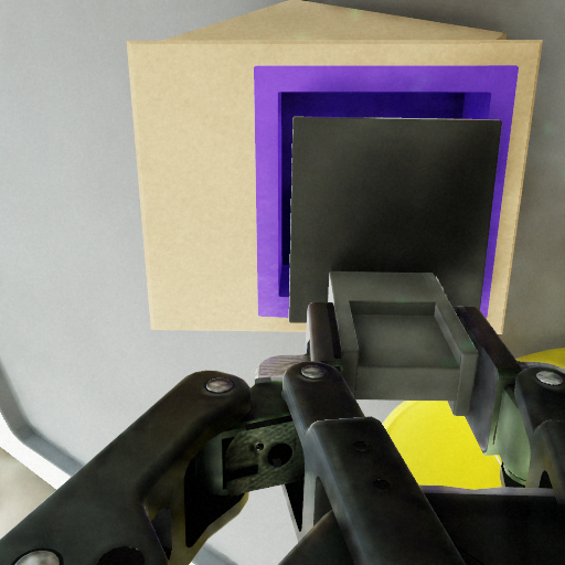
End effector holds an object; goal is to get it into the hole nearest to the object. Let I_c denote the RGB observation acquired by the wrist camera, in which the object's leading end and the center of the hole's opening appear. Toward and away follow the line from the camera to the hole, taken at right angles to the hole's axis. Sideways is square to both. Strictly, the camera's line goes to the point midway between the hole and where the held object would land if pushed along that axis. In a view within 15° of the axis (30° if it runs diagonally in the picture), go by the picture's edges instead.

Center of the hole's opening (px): [378, 201]
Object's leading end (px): [387, 221]
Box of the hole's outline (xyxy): [277, 91, 491, 300]
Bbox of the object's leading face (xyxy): [288, 116, 499, 315]
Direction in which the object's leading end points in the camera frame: [0.01, -0.39, 0.92]
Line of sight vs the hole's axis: 15°
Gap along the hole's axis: 4.0 mm
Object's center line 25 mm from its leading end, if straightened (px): [399, 247]
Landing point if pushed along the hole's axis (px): [386, 218]
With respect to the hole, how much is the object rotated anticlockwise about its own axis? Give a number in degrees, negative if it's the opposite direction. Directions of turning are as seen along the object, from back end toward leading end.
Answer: -1
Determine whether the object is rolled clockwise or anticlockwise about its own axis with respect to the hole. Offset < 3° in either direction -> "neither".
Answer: neither
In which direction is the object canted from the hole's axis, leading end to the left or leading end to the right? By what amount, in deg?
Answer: 1° left
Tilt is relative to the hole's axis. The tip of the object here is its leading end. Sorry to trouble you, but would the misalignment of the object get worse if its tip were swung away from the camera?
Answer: No
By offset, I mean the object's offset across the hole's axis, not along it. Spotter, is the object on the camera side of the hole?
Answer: No
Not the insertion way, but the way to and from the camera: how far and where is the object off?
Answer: 5.8 mm too far from the camera
